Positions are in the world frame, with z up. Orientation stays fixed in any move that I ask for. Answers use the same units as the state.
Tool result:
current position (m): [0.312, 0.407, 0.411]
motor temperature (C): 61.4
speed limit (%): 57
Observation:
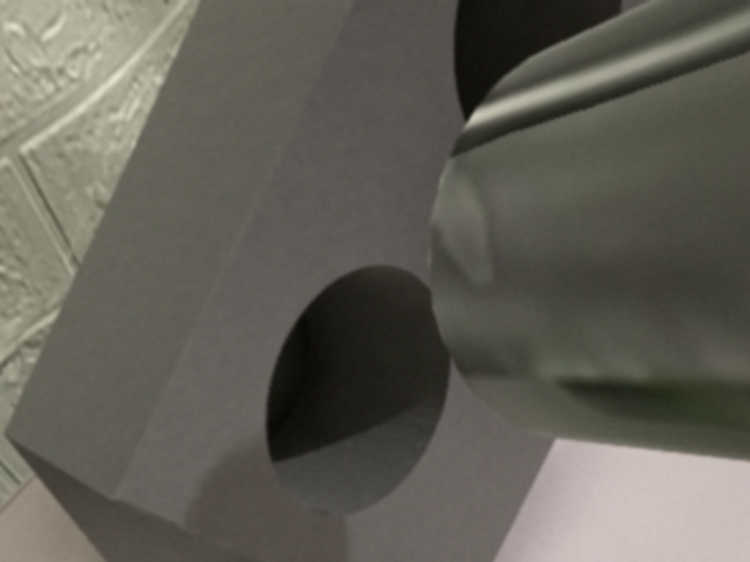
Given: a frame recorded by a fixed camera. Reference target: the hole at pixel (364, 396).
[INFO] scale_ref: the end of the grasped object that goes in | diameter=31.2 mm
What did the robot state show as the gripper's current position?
[0.312, 0.407, 0.411]

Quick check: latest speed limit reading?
57%

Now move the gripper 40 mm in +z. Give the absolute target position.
[0.312, 0.407, 0.451]
